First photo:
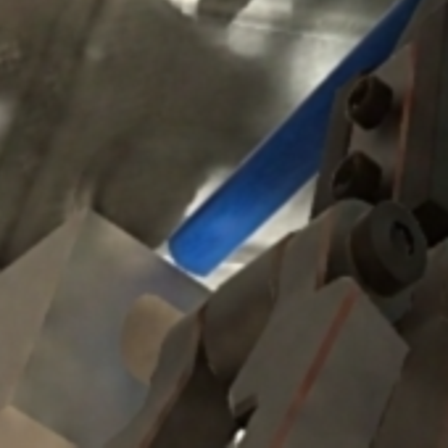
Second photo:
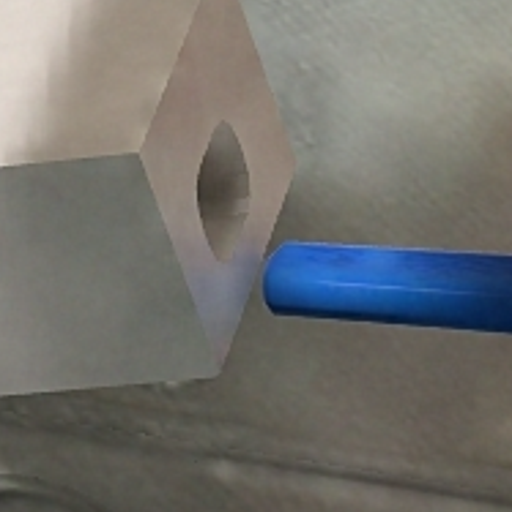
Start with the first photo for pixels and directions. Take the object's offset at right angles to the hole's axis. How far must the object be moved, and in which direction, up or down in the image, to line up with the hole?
8.8 mm down
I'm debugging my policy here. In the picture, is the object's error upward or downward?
Upward
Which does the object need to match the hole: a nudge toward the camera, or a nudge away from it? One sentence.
It needs a nudge toward the camera.
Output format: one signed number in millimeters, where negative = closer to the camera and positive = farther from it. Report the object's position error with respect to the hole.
9.2
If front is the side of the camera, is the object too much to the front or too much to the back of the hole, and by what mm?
Too much to the back, 9.2 mm.
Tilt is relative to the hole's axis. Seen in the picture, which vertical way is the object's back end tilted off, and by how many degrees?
Up, 7°
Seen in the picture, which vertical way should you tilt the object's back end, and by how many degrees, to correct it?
Down, 7°
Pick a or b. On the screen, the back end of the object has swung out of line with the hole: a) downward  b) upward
b
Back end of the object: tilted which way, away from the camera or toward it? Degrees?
Away from the camera, 8°
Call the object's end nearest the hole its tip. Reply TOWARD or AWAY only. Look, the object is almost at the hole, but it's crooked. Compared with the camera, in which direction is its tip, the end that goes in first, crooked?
TOWARD
